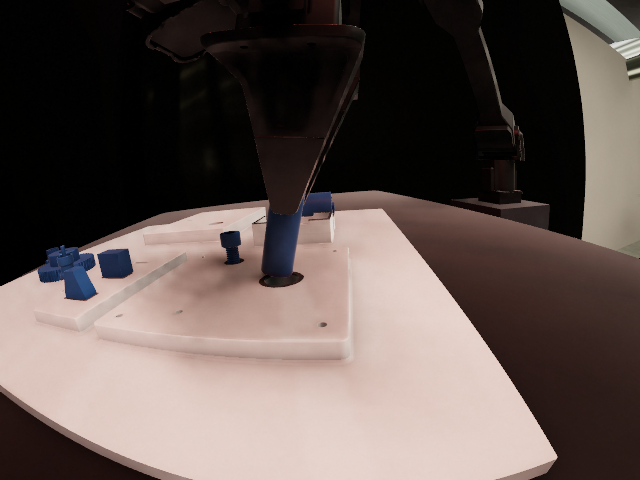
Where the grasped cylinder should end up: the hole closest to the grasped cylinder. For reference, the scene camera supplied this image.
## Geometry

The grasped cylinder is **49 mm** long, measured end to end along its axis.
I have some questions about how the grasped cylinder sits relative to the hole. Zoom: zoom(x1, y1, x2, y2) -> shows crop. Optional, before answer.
zoom(230, 190, 360, 320)
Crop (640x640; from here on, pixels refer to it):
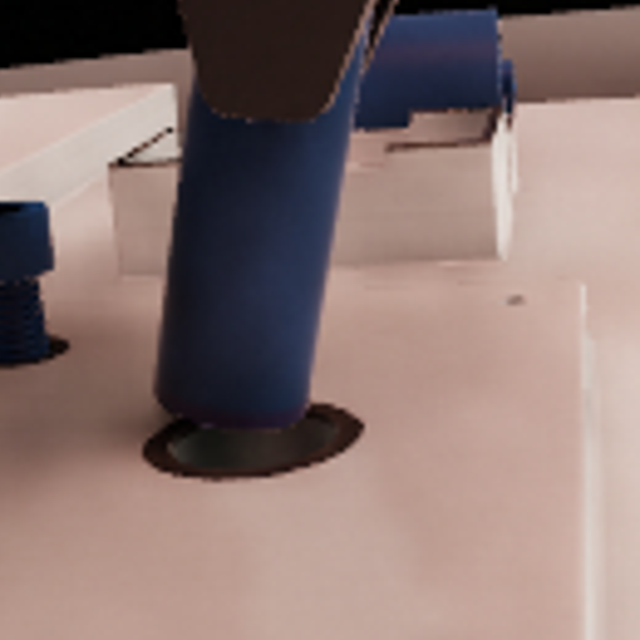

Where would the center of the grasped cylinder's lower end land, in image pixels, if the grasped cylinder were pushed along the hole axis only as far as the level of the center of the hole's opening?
(232, 425)

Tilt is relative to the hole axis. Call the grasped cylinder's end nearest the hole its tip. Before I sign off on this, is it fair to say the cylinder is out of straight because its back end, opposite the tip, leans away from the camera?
No

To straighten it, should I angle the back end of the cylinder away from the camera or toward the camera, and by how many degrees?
Away from the camera, 4 degrees

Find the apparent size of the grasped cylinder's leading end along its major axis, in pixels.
157 px

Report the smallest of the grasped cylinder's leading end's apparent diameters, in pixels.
60 px

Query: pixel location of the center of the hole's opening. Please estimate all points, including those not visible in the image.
(253, 436)

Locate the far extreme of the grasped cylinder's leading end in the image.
(227, 373)

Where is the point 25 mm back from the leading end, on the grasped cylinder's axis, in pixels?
(263, 165)

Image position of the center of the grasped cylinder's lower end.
(229, 402)

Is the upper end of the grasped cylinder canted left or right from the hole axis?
right

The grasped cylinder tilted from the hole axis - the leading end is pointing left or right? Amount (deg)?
left, 14°

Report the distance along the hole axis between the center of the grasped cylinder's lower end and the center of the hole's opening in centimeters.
0.25 cm

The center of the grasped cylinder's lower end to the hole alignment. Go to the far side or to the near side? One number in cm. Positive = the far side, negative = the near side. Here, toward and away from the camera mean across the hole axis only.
-0.43

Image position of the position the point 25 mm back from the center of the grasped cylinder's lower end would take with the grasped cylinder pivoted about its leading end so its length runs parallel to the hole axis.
(200, 161)

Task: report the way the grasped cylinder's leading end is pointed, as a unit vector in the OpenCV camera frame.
[-0.17, 0.95, 0.26]
